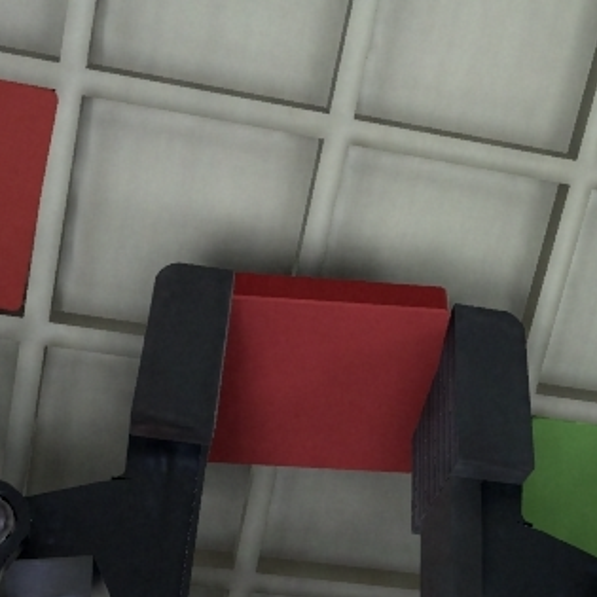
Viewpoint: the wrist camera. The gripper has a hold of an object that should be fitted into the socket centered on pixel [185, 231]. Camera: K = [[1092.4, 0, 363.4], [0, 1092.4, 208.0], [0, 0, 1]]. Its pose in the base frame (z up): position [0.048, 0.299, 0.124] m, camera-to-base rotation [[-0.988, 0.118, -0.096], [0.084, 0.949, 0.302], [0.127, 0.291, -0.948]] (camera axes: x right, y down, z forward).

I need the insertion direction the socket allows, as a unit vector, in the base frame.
[0.00, 0.00, -1.00]
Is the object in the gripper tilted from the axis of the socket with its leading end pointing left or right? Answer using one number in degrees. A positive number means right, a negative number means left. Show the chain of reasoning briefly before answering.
Leading end at (316, 366)
10 mm back along its center line: (315, 435)
If it were straight, that would be at (324, 407)
The difference has a component of 10.5 px left
At about 9.68 px/mm, that's 10.5 / 9.68 = 1.1 mm
Its rear end leans asin(1.1 / 10) = 6° that way, so its leading end points right
Final answer: 6
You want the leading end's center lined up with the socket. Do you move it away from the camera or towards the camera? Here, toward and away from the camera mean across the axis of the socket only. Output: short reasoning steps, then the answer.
Leading end at (316, 366), socket at (185, 231)
Gap along the axis ≈ 7.0 mm
Pushed straight in, it lands at (311, 340)
Its miss has a component of 119.3 px away from the camera
Scale that way ≈ 8.15 px/mm
Offset = 119.3 / 8.15 = 14.6 mm
Final answer: towards
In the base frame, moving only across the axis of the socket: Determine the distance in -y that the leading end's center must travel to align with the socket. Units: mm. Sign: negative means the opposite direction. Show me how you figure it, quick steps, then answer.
Move right ≈ -13.4 mm, along [-1.00, 0.04, 0.00]
Move away from the camera ≈ -14.6 mm, along [0.04, 1.00, 0.00]
y: -13.4 × 0.04 + -14.6 × 1.0 = -15.1 mm
Final answer: 15.1
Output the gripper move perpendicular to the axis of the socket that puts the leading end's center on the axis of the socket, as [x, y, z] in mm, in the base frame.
[12.7, -15.2, 0.0]
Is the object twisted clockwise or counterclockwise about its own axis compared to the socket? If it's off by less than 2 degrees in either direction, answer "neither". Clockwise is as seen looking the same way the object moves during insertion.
counterclockwise
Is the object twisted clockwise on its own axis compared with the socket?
no
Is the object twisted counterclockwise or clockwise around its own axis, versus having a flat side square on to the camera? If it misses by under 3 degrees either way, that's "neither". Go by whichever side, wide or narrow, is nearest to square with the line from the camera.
clockwise
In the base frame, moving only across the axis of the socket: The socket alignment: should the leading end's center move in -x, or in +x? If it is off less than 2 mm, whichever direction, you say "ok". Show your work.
Move right ≈ -13.4 mm, along [-1.00, 0.04, 0.00]
Move away from the camera ≈ -14.6 mm, along [0.04, 1.00, 0.00]
x: -13.4 × -1.0 + -14.6 × 0.04 = 12.8 mm
Final answer: +x
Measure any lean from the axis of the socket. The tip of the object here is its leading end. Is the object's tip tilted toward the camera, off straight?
Yes.
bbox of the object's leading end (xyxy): [197, 270, 448, 449]
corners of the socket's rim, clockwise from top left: (80, 93), (325, 138), (279, 356), (47, 323)
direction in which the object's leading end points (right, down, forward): [-0.03, -0.60, 0.80]
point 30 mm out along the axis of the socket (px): (175, 339)
